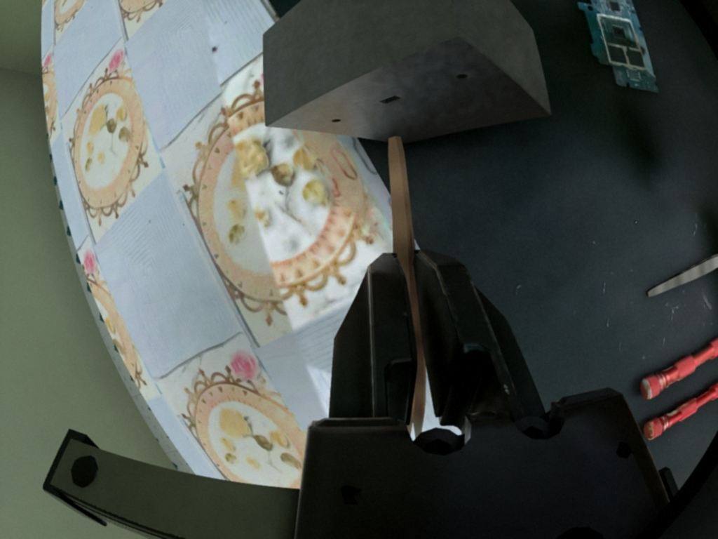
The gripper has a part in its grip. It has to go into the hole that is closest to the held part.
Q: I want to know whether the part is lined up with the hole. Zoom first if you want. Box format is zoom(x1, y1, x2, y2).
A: zoom(320, 80, 480, 240)
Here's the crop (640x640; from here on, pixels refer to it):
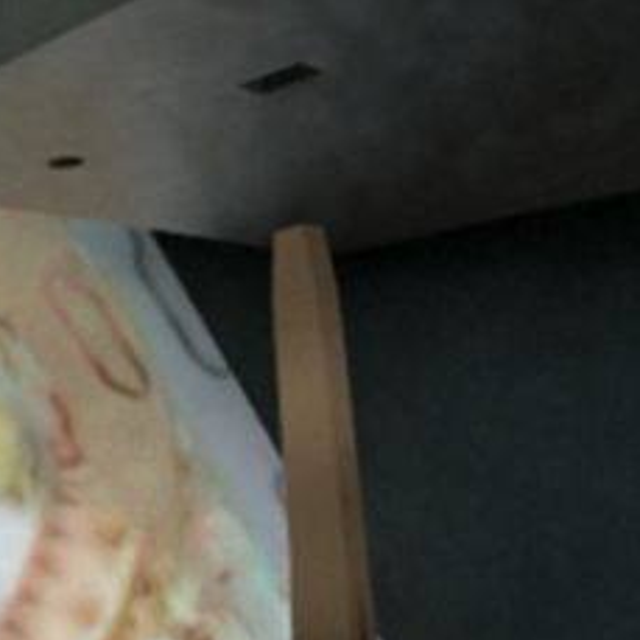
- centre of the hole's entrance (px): [280, 79]
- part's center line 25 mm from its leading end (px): [326, 531]
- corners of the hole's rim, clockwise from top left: [233, 86], [299, 62], [327, 71], [262, 94]
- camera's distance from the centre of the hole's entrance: 11.6 cm
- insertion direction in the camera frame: [-0.09, -0.99, -0.14]
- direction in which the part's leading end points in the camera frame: [-0.09, -0.98, -0.17]
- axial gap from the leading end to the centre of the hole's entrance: 13.1 mm
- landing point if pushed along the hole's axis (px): [282, 82]
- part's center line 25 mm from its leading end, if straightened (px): [326, 531]
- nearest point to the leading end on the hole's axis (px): [296, 227]
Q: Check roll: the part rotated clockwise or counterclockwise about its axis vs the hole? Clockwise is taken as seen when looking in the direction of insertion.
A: counterclockwise
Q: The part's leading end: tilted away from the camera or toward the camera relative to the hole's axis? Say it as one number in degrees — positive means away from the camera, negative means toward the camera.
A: -1
